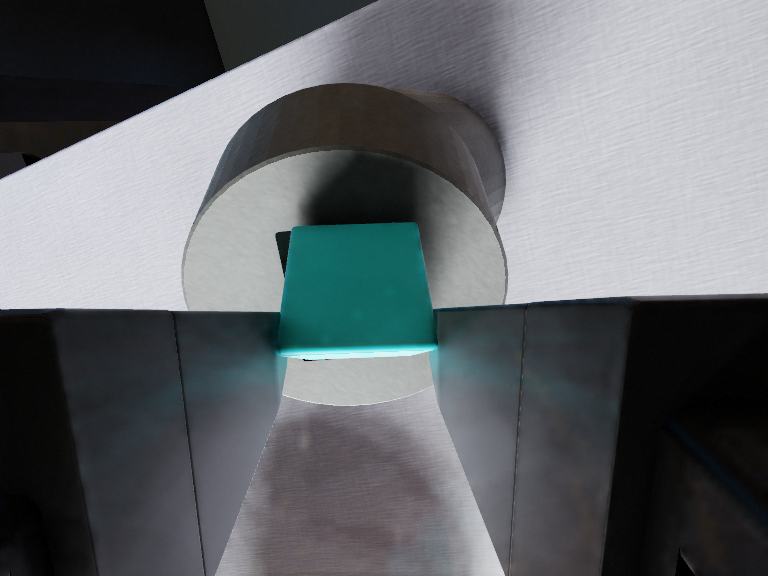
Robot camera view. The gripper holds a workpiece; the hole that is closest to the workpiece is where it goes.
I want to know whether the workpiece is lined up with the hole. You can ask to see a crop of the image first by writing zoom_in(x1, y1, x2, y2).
zoom_in(140, 90, 570, 520)
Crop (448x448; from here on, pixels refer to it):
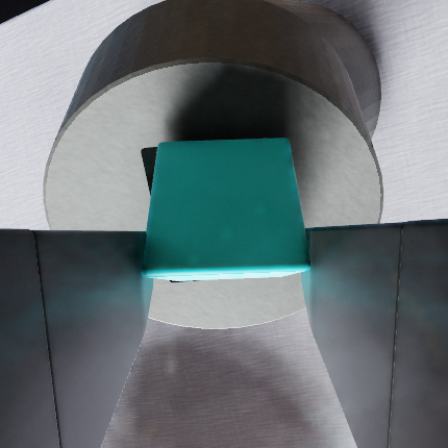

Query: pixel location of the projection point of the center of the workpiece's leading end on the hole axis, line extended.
[215, 224]

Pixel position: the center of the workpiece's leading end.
[226, 211]

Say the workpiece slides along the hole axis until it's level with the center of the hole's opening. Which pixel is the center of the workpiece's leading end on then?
[226, 203]

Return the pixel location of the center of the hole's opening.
[215, 216]

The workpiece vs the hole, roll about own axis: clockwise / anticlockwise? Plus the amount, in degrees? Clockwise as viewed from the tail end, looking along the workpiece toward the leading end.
4 degrees clockwise

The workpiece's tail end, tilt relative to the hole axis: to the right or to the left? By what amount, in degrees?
1 degree right

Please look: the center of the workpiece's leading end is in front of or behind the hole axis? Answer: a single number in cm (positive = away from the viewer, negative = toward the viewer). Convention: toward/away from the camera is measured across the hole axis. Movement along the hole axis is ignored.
-0.4

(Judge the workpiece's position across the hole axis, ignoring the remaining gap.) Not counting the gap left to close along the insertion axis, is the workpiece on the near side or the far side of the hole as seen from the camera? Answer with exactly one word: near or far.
near

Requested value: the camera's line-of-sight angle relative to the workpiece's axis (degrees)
39

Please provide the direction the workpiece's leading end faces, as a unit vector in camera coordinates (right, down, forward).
[-0.05, -0.62, 0.79]

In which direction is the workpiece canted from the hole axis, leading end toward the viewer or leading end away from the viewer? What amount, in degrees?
1 degree toward

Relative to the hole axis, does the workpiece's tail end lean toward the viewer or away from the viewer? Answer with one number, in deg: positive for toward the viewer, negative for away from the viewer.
-1

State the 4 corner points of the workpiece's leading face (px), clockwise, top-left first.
[157, 140], [289, 135], [285, 272], [173, 276]
